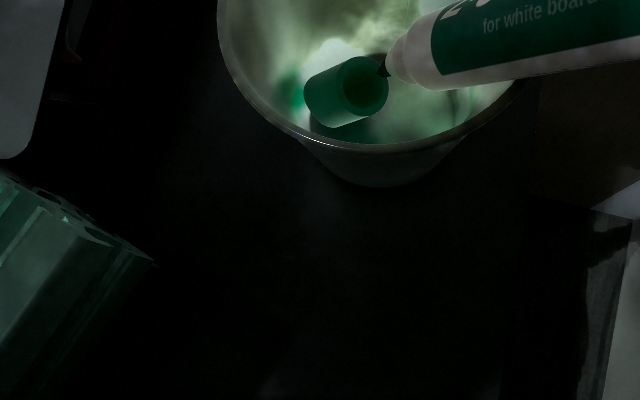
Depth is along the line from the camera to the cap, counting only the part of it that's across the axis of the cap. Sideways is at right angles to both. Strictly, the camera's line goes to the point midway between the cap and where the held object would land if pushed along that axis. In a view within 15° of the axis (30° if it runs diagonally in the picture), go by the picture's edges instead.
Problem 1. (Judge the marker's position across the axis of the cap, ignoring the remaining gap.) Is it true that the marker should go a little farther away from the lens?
No
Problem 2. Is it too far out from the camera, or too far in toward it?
Too far out from the camera, 2 mm.
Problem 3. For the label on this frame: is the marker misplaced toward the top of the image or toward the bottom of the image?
Top
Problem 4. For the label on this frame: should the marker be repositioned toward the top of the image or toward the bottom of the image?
Bottom
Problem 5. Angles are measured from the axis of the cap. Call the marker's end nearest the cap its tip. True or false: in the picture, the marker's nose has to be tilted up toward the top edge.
False
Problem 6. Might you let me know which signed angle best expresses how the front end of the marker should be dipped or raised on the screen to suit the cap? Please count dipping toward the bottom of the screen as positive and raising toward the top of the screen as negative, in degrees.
+4°
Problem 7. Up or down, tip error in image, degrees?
Up 4°
